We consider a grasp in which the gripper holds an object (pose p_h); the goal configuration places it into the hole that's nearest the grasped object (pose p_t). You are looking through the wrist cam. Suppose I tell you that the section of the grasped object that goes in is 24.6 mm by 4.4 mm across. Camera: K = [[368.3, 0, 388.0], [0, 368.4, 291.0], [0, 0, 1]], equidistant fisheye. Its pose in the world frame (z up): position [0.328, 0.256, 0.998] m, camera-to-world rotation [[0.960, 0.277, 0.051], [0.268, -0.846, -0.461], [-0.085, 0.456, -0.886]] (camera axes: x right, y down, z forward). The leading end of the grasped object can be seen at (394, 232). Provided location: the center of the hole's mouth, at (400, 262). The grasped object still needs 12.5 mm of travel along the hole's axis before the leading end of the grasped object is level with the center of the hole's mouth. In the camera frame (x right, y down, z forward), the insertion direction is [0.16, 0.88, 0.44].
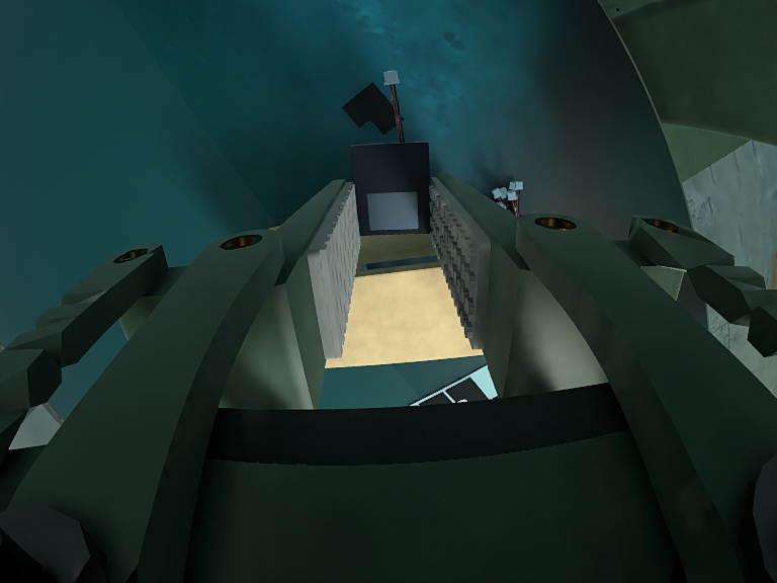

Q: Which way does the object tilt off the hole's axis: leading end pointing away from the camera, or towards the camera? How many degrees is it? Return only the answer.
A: Away, 4 degrees
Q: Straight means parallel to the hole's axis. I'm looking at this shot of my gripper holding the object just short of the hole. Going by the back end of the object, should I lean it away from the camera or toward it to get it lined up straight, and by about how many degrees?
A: Away from the camera, 4°
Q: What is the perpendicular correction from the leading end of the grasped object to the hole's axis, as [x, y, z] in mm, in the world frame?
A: [-0.2, -0.1, -2.9]
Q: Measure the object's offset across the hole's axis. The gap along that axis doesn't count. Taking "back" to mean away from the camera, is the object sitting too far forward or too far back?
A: too far forward
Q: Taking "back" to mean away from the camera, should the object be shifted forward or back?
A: back
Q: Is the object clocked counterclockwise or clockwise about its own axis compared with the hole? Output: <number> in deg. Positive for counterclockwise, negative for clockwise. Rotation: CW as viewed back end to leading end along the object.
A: 0
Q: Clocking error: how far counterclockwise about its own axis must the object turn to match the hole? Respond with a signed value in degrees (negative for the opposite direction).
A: 0
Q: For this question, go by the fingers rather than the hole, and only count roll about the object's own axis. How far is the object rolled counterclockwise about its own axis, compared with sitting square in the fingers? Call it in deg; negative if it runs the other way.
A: -5
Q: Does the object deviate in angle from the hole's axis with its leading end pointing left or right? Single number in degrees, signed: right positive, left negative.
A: -6
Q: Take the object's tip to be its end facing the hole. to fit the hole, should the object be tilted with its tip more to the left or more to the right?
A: right
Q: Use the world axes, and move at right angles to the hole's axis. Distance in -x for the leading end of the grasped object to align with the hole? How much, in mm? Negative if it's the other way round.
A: 0.2
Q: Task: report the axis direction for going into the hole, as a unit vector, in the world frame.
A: [0.42, -0.91, 0.00]
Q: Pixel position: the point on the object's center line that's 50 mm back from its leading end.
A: (385, 82)
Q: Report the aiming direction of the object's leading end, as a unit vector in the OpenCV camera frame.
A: [0.06, 0.87, 0.50]
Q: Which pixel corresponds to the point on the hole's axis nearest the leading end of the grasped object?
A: (394, 229)
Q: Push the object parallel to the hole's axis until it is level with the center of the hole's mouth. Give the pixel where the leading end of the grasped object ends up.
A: (400, 265)
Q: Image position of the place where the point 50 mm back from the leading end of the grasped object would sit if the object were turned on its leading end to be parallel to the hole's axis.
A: (368, 84)
